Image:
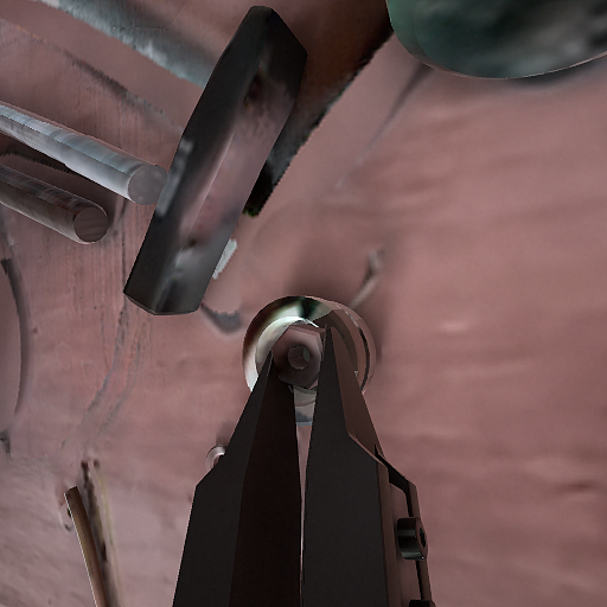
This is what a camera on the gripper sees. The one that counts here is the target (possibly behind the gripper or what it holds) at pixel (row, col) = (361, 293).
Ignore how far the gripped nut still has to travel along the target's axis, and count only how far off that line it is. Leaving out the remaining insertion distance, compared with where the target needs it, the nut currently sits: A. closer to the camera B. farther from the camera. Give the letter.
A
